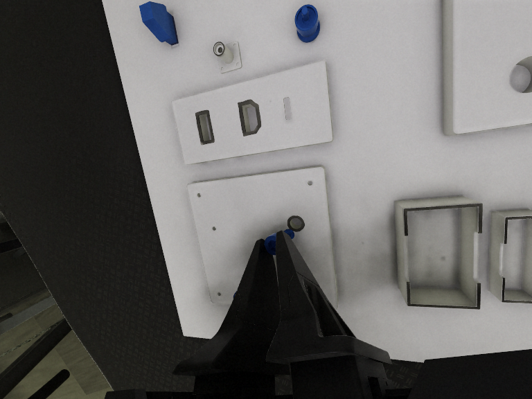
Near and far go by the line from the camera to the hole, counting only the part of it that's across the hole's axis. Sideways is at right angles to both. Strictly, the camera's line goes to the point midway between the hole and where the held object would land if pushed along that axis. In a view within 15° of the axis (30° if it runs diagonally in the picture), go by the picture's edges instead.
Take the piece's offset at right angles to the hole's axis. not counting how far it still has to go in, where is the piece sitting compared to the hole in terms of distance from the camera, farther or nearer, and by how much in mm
farther, 8.9 mm
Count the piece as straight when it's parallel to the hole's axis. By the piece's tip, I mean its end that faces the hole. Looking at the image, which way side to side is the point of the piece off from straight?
Right
